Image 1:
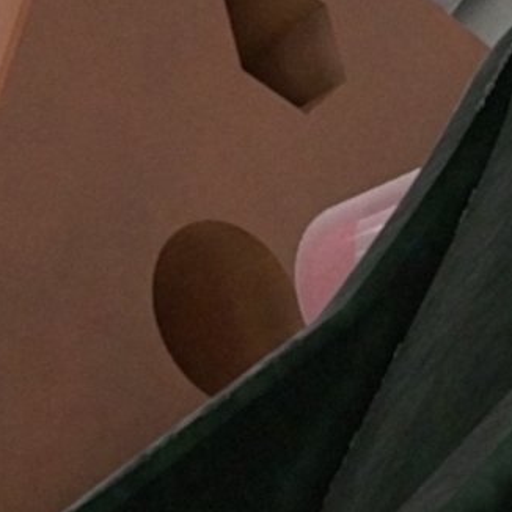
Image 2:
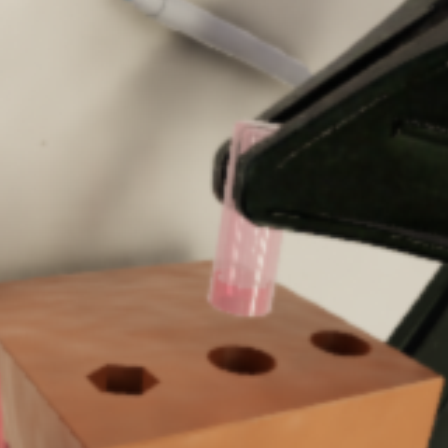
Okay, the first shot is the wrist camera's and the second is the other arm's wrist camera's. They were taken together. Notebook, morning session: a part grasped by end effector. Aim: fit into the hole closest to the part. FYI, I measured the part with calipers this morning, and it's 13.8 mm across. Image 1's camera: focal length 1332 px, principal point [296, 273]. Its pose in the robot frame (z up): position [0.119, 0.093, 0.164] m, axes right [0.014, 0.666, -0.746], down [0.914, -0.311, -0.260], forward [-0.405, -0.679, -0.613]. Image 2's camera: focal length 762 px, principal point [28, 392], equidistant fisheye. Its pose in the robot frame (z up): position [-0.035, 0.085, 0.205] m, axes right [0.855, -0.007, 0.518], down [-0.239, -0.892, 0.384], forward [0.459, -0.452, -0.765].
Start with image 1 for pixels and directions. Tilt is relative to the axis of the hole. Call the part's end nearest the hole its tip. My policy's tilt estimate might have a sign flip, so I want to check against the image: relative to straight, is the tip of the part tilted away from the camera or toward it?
The tip is tilted away from the camera.

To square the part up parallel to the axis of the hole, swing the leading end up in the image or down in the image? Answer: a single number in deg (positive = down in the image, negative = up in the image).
1

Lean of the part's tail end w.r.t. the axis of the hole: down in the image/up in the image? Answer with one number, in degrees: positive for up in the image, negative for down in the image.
-1

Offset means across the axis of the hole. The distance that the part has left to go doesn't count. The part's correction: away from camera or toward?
Toward the camera.

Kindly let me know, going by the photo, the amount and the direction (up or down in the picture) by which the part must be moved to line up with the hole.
Up, 3.0 mm

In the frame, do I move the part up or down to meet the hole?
up
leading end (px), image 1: [366, 295]
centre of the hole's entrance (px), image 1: [231, 312]
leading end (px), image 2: [239, 305]
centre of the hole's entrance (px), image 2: [241, 359]
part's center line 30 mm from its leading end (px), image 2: [260, 167]
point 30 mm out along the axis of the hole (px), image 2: [256, 224]
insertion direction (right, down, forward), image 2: [0.01, 0.89, 0.45]
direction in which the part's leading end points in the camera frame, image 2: [-0.06, 0.89, 0.45]
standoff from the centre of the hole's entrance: 11.1 mm
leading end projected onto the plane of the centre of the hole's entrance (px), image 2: [234, 352]
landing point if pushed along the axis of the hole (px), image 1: [267, 337]
